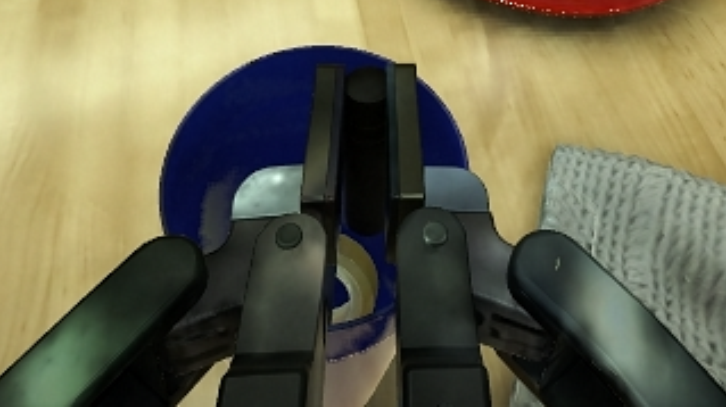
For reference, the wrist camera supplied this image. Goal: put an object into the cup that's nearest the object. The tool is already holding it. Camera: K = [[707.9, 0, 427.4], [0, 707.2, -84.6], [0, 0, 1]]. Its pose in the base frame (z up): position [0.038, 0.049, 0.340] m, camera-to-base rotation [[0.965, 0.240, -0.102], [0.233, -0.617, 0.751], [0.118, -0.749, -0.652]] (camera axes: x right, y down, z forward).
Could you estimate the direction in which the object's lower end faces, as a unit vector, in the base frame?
[0.10, -0.11, -0.99]

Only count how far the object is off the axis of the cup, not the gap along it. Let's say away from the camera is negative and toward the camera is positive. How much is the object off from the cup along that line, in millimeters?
+19.8 mm

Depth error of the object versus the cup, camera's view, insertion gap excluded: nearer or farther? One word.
nearer

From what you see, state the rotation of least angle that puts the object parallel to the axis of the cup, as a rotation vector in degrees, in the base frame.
[6, 6, 0]

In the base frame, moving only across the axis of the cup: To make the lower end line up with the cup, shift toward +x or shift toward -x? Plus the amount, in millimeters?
-x, 18.5 mm

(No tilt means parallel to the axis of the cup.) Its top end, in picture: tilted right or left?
left

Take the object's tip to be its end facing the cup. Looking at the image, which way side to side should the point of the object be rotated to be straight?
Left

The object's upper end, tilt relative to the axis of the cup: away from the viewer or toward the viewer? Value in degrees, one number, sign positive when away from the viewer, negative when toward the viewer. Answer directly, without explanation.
7.5

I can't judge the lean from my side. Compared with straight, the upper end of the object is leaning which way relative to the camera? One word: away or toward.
away

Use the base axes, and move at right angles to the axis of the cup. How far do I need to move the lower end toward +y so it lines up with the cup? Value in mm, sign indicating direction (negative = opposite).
15.7

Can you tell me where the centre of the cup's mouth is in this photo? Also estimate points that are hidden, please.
(320, 165)

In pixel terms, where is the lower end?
(368, 214)

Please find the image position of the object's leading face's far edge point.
(369, 194)

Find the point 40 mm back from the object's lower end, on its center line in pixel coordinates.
(368, 108)

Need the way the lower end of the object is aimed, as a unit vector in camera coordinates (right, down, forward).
[-0.05, 0.83, 0.55]

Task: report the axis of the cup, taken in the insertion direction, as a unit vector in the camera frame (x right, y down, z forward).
[-0.12, 0.75, 0.65]

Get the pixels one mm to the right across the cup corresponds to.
3.5

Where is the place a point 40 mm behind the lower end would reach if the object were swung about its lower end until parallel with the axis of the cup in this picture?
(379, 128)

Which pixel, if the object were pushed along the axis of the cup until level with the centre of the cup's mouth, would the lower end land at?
(365, 236)

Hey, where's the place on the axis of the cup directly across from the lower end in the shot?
(320, 142)
